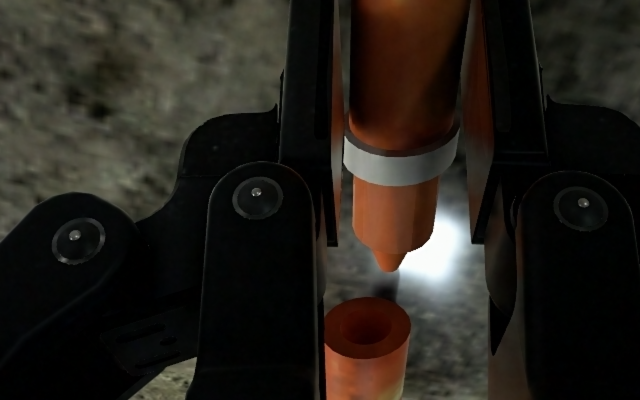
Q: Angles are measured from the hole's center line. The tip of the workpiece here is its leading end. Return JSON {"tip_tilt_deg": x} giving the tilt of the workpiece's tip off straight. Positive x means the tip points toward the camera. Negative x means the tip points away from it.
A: {"tip_tilt_deg": -8}
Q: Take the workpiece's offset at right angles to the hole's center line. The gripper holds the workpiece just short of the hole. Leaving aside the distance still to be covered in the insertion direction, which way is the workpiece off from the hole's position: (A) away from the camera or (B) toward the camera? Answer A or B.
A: A
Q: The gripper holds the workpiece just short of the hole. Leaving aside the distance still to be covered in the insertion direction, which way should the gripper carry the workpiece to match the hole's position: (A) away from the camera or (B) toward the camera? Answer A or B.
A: B
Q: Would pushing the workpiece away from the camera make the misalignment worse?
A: Yes
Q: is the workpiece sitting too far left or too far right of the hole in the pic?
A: too far right
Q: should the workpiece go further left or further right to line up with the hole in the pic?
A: further left
